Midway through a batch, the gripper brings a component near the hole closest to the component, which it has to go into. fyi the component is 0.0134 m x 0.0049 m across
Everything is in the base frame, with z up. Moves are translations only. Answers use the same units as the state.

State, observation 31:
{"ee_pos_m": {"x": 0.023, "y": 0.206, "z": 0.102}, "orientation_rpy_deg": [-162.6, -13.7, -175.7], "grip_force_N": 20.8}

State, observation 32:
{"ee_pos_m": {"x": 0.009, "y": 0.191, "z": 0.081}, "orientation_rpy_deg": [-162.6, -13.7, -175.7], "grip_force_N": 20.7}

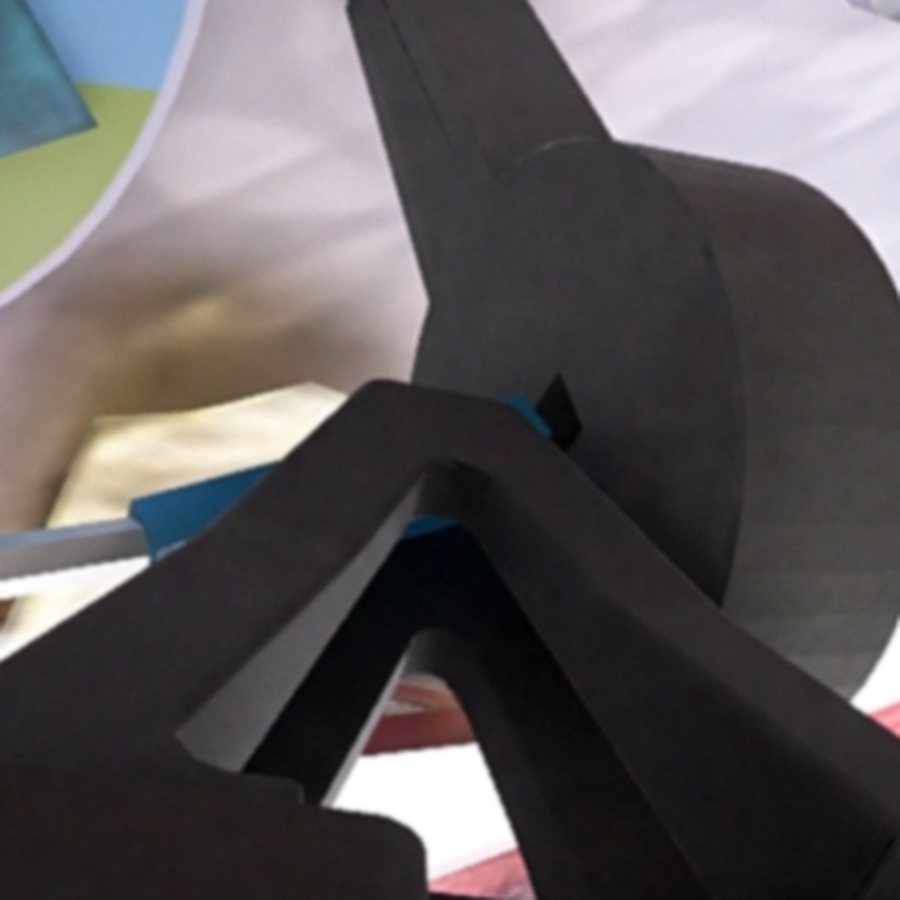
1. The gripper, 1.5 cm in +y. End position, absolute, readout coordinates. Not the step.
{"x": 0.009, "y": 0.206, "z": 0.081}
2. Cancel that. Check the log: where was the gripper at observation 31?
{"x": 0.023, "y": 0.206, "z": 0.102}
